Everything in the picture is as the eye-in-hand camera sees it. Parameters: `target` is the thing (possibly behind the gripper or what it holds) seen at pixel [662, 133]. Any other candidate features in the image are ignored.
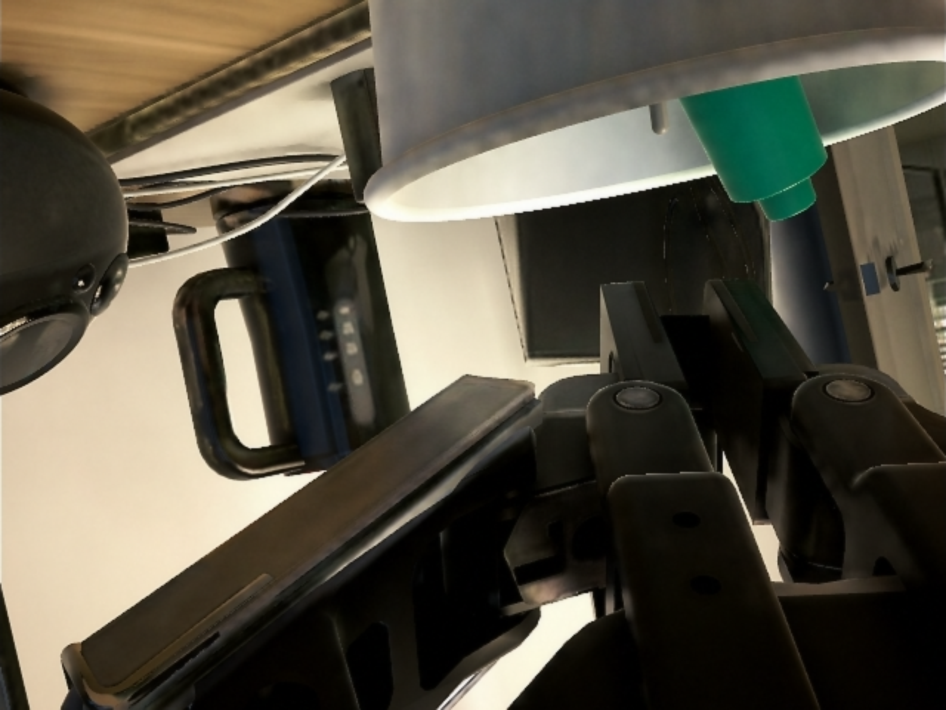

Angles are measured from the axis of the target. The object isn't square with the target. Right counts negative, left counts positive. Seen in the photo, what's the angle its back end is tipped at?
10°
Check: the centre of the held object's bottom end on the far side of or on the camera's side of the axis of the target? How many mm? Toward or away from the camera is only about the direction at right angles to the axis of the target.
Far side, 5 mm
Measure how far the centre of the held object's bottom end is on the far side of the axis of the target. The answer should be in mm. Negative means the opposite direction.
5
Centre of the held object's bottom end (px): (673, 315)
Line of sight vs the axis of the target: 82 degrees
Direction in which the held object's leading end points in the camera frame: [-0.04, -1.00, -0.05]
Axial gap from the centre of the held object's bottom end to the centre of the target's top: 27 mm
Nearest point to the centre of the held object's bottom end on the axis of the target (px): (699, 311)
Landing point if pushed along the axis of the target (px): (637, 144)
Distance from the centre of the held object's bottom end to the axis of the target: 6 mm
